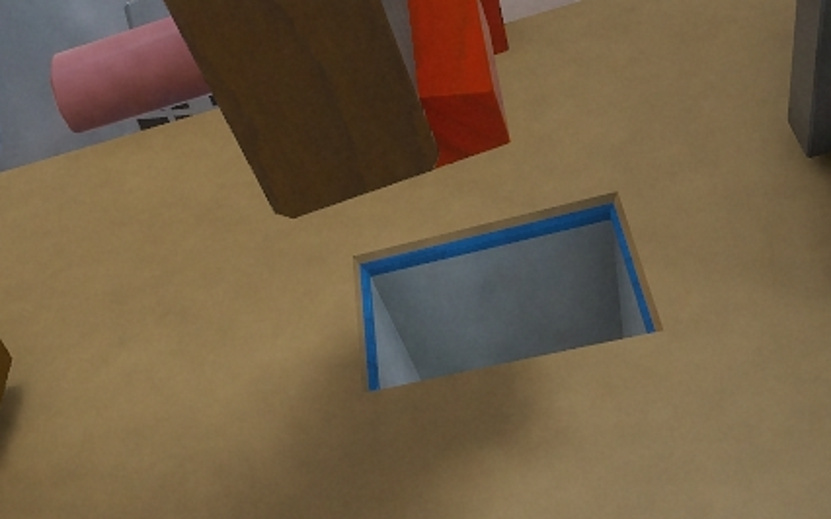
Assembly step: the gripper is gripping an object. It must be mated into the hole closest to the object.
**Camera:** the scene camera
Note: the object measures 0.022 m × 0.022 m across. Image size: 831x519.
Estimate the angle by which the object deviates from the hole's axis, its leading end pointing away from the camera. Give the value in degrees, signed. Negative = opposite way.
1.0
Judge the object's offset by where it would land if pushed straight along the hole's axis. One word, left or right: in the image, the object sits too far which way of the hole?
left
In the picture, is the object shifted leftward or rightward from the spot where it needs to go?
It's shifted leftward.
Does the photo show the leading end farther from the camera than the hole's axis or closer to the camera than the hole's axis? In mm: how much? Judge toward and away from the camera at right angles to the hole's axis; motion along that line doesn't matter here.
closer, 5.0 mm
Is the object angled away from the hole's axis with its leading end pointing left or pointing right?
right
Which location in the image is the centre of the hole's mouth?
(492, 289)
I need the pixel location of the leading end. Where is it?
(388, 123)
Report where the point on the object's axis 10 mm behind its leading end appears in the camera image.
(353, 38)
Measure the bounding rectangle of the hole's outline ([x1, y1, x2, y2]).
[354, 193, 660, 390]
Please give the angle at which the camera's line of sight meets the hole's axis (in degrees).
49.2°
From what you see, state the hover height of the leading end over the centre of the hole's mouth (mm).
28.5 mm
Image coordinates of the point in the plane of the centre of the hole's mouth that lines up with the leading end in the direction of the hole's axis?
(441, 332)
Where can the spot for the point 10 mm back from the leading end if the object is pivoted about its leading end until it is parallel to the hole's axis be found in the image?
(365, 32)
